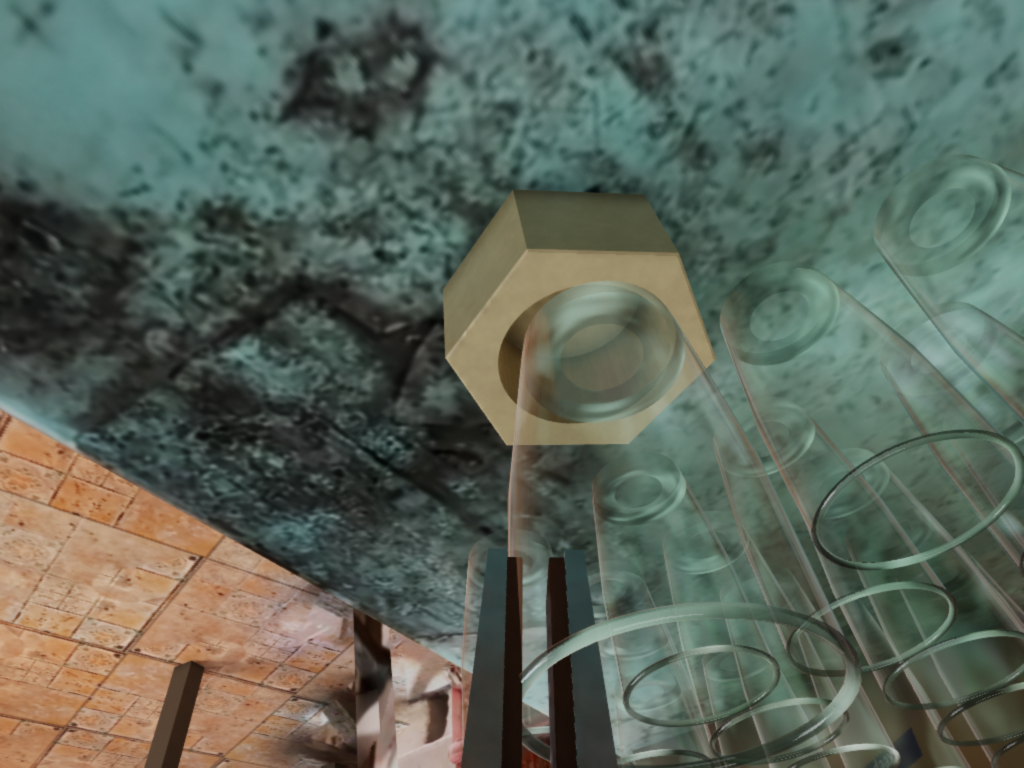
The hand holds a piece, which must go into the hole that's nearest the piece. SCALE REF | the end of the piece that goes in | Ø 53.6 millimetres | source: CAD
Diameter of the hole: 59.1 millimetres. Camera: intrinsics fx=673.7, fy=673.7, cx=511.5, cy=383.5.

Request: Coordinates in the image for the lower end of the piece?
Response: x=599, y=346
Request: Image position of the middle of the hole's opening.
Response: x=584, y=359
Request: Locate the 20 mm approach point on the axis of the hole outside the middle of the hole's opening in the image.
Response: x=595, y=397
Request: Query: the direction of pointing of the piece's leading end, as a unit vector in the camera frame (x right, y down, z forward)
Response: [-0.04, -0.63, 0.77]
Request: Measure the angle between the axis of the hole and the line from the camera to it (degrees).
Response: 39°
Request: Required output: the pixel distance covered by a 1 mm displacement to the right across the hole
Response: 3.0
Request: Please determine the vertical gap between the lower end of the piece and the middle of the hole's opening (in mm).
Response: 21.9 mm
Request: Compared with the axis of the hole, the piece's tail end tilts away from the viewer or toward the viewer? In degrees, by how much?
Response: toward, 1°
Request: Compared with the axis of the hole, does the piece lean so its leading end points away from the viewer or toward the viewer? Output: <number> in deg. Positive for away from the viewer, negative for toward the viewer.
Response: 1
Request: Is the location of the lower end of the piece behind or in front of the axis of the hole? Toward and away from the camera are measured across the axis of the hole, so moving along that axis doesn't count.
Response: in front
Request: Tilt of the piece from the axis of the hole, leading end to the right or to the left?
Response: right
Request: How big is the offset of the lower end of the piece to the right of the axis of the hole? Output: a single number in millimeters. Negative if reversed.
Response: 5.6
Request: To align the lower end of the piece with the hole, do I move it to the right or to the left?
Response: left
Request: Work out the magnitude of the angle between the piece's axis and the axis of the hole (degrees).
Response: 3°
